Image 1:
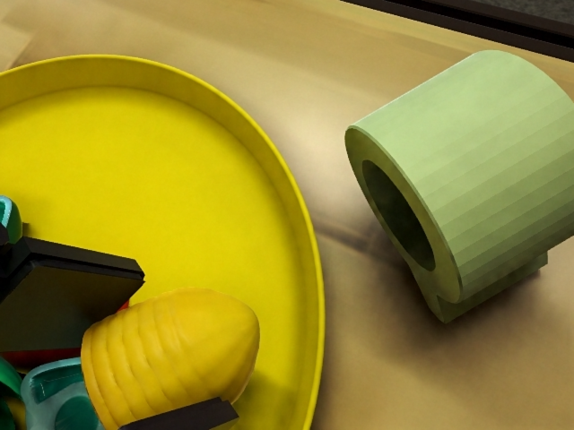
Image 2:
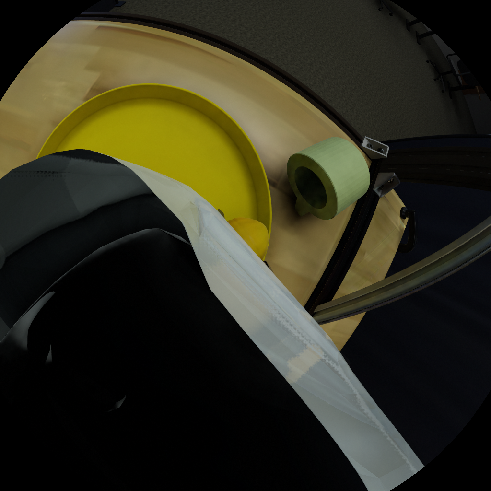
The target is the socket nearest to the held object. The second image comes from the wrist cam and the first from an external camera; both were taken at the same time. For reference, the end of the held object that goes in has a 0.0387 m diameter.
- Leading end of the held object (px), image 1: [255, 315]
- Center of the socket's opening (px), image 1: [396, 215]
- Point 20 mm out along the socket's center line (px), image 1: [339, 248]
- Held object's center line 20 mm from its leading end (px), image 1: [193, 350]
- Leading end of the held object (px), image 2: [265, 227]
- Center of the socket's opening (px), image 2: [309, 188]
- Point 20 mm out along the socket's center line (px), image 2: [291, 199]
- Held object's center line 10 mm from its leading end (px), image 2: [254, 234]
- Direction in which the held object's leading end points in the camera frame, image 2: [0.82, -0.55, 0.15]
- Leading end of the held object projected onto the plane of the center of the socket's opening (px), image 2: [316, 194]
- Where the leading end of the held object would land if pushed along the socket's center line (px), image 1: [408, 225]
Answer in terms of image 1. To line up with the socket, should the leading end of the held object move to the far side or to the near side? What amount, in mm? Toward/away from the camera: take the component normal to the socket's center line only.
Far side, 7.2 mm
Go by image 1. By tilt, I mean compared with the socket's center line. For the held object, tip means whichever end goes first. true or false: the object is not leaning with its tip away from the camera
false
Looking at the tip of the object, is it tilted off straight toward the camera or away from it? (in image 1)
Away
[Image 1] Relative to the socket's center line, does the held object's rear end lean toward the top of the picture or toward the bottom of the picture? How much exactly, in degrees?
Up, 1°
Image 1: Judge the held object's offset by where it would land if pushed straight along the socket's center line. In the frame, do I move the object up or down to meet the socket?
up
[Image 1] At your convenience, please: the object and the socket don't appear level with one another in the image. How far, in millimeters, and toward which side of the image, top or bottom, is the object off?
Toward the bottom, 4.4 mm
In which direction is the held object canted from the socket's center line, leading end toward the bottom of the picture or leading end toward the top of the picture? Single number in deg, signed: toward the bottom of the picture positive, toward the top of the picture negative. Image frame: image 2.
-1
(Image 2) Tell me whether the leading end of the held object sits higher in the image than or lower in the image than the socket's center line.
Lower
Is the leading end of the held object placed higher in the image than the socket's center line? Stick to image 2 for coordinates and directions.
No
